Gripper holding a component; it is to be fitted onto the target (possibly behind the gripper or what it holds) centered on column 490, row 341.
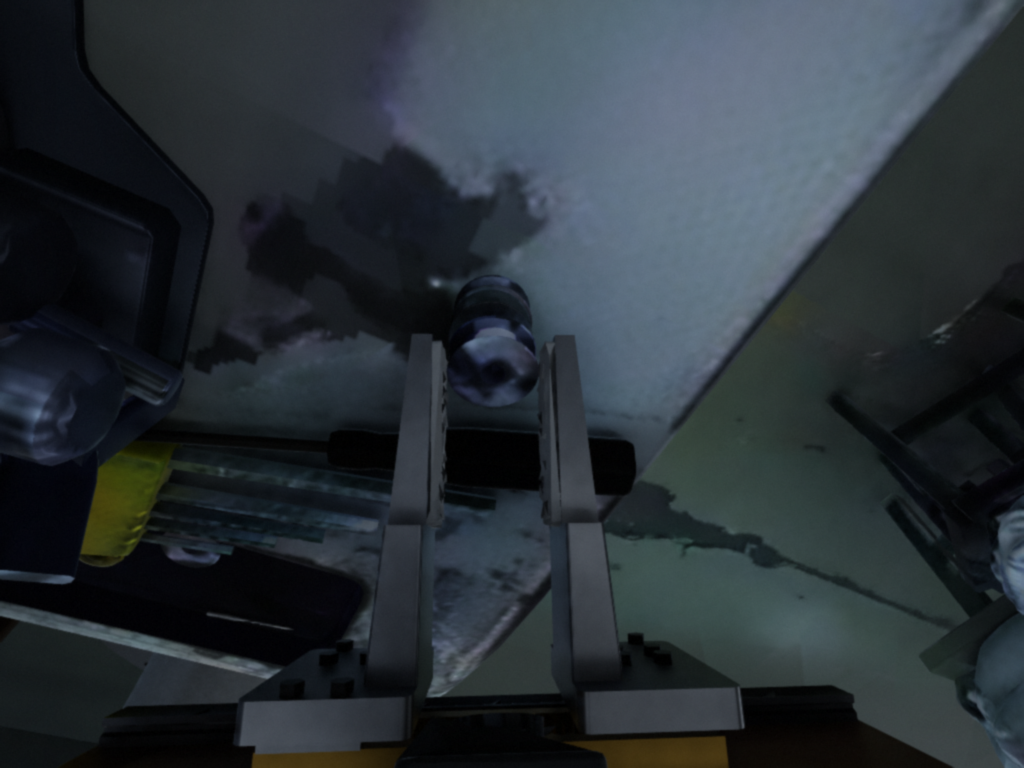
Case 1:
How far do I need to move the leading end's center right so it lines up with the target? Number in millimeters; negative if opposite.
-0.4
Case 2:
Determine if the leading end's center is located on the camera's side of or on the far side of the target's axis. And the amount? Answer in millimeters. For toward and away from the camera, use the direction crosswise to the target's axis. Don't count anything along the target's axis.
far side, 0.2 mm
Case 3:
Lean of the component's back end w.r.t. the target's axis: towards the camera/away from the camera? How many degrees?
away, 11°
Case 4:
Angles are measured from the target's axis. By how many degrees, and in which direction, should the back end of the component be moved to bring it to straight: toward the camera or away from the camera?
11°, toward the camera
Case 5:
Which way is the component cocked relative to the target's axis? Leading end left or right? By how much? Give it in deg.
left, 1°
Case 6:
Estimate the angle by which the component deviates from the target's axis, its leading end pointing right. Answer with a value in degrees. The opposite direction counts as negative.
-1
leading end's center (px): [492, 351]
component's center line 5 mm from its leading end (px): [492, 364]
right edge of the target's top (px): [533, 341]
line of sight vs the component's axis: 38°
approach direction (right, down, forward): [-0.03, -0.50, 0.87]
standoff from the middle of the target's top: 5.4 mm
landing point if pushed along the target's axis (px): [492, 342]
